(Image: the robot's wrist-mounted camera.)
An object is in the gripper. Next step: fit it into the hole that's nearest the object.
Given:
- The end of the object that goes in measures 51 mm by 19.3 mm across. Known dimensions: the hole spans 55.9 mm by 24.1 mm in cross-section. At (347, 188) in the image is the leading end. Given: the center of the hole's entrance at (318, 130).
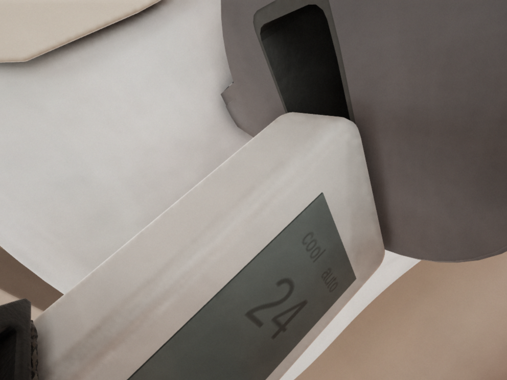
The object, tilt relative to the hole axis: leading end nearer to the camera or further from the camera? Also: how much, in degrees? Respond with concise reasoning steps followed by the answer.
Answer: If it were straight, the object would be seen about 62° from end-on
It's seen about 62° from end-on
Its rear end leans 62 - 62 = 0°
Final answer: 0°

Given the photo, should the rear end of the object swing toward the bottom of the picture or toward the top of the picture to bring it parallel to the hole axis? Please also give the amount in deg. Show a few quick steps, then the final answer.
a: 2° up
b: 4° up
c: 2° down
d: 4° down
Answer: Leading end at (347, 188)
50 mm back along its center line: (202, 331)
If it were straight, that would be at (192, 316)
The difference has a component of 17.4 px toward the bottom of the picture
At about 4.48 px/mm, that's 17.4 / 4.48 = 3.9 mm
Its rear end leans asin(3.9 / 50) = 4° that way, so its leading end points toward the top of the picture
Final answer: b

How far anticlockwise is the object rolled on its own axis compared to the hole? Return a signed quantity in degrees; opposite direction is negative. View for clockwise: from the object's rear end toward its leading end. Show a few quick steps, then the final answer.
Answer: Across its leading end, its midline runs from (321, 179) to (379, 201)
Matched to the hole, that would run from (321, 179) to (379, 200)
So it's rolled about 2° clockwise
Final answer: -2

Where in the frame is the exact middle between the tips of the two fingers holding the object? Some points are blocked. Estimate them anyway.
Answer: (138, 365)

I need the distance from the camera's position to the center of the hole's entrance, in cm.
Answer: 7.1 cm

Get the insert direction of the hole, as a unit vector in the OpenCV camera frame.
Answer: [0.79, -0.60, 0.17]

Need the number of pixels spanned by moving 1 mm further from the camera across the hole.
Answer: 2.1

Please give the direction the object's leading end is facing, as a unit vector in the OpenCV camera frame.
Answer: [0.73, -0.65, 0.19]

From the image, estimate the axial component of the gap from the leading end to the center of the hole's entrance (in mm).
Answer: 4.7

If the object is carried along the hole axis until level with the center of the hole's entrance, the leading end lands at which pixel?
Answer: (359, 178)

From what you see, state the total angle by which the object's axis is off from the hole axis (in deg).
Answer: 5
